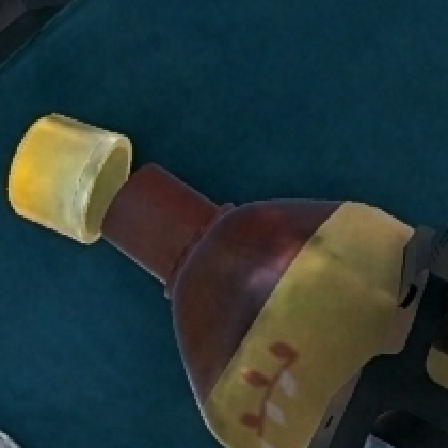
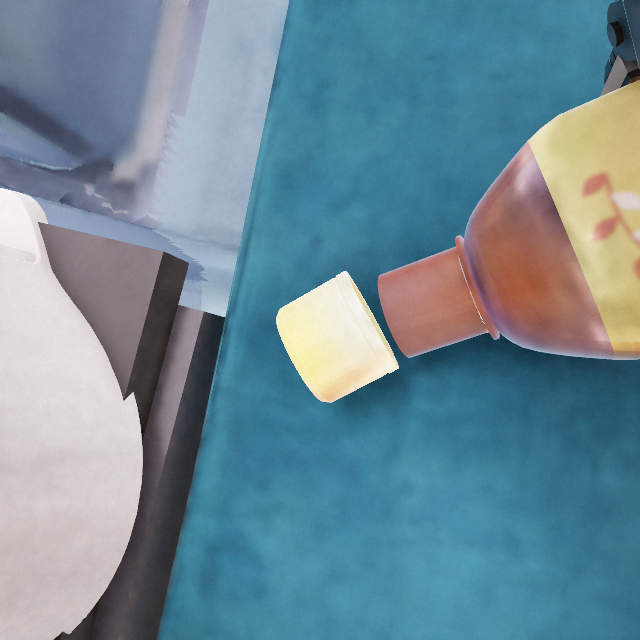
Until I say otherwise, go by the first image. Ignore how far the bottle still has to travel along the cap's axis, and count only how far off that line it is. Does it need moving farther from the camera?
No.

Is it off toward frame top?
No

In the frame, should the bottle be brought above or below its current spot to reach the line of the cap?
Above

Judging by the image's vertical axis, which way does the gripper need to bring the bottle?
Up

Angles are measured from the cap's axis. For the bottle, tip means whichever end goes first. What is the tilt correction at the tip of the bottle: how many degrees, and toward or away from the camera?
6° toward the camera

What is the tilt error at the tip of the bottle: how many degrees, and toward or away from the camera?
6° away from the camera

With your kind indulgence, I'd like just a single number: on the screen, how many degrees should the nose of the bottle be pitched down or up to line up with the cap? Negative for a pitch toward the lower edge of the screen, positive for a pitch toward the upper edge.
-14°
